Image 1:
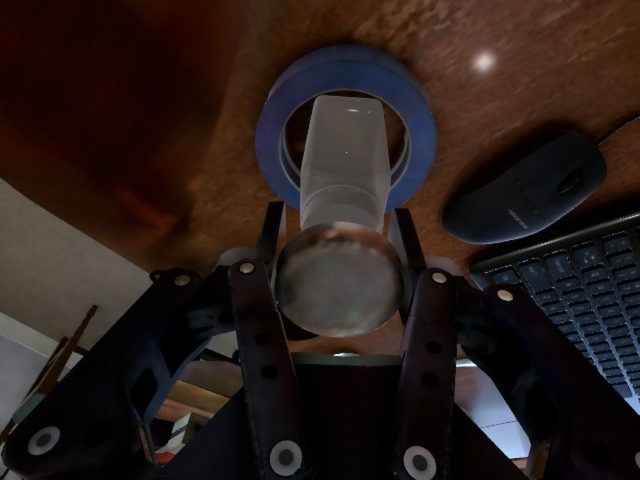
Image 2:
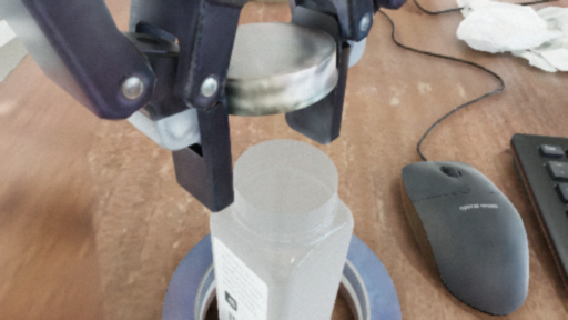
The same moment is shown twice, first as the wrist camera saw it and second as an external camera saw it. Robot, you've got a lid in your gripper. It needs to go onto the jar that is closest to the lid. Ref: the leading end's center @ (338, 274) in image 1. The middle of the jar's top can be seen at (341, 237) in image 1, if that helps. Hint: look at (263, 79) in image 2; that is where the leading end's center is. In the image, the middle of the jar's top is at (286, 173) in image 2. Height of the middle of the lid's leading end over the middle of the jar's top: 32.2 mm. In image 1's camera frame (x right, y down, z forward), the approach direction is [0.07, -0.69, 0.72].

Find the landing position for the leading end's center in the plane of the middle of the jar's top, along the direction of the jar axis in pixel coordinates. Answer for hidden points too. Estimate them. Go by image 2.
(261, 158)

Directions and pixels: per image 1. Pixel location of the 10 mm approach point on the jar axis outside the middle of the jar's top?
(340, 252)

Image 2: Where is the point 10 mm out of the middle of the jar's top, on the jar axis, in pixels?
(287, 151)

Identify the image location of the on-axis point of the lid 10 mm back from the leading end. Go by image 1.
(338, 293)

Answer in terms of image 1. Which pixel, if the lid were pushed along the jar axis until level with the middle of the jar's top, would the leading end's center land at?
(341, 217)

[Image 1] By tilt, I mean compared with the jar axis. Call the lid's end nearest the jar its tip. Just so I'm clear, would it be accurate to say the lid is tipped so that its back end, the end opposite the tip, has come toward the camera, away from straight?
Yes

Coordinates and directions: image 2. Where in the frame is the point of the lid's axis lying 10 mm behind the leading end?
(260, 48)

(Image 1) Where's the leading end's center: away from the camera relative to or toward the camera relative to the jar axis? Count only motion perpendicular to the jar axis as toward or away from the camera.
toward

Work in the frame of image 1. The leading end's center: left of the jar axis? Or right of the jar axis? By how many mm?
left, 0.4 mm
